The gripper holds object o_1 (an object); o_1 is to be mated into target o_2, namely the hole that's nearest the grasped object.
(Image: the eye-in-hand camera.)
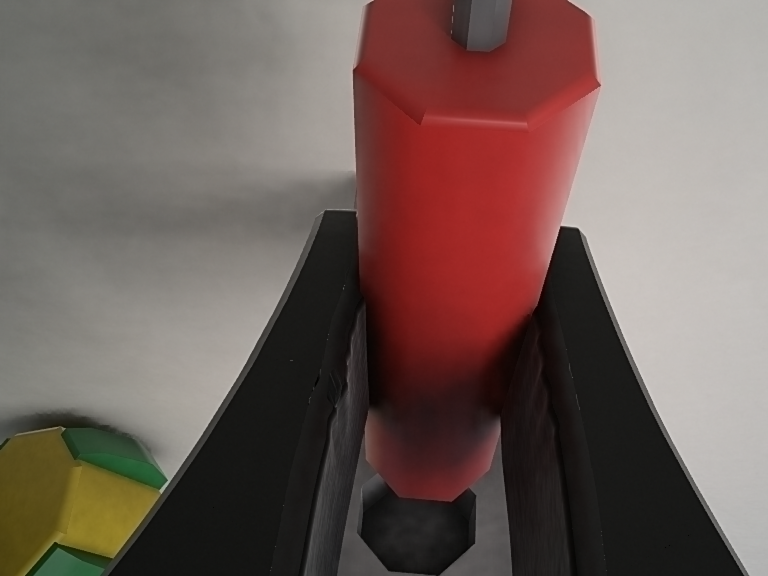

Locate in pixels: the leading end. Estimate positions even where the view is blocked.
(428,443)

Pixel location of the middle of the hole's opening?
(417,513)

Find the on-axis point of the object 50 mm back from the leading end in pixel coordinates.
(453,234)

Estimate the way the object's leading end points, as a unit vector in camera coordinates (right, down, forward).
[0.00, 0.57, 0.82]

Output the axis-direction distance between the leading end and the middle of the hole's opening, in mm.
23 mm

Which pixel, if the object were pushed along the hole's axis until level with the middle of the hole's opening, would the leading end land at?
(421,497)

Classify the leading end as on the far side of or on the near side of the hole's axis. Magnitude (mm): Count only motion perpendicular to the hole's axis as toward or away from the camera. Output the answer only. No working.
Far side, 3 mm

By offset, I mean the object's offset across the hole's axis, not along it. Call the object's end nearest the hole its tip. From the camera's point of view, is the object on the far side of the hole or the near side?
The far side

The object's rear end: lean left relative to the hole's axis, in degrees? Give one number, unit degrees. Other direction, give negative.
0

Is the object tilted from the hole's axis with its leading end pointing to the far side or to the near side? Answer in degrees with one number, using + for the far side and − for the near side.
0

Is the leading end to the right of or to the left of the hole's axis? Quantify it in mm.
0 mm

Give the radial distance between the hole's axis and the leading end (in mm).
3 mm
